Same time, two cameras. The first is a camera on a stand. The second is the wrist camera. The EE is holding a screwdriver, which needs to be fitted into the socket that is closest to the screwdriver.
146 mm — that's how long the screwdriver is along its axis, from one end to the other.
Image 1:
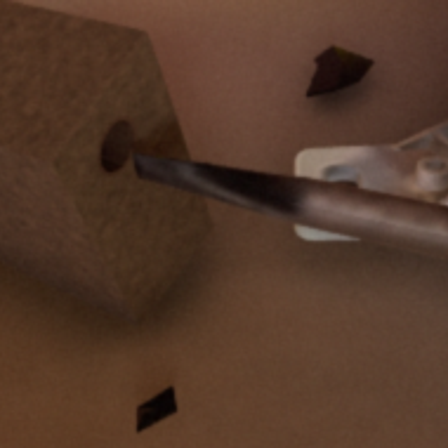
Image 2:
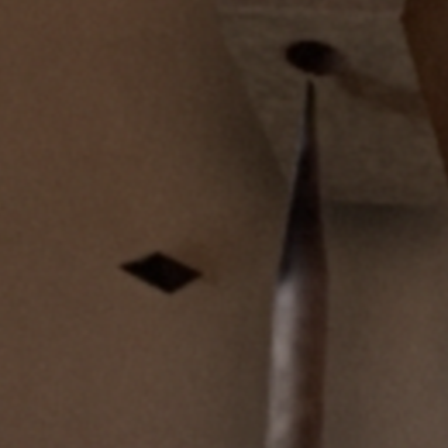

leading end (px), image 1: (136, 165)
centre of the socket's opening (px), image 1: (117, 146)
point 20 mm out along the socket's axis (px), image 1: (272, 197)
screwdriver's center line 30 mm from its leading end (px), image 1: (410, 224)
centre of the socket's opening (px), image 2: (316, 58)
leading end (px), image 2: (311, 89)
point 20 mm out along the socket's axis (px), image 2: (271, 249)
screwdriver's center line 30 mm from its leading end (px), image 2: (297, 401)
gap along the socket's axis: 2.3 mm
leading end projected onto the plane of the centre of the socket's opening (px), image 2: (316, 69)
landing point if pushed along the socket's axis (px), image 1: (120, 160)

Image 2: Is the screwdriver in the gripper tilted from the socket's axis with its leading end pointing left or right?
left

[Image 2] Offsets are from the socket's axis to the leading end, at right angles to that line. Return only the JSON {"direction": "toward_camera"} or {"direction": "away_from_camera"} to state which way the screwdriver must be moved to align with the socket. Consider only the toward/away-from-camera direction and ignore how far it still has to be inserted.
{"direction": "toward_camera"}
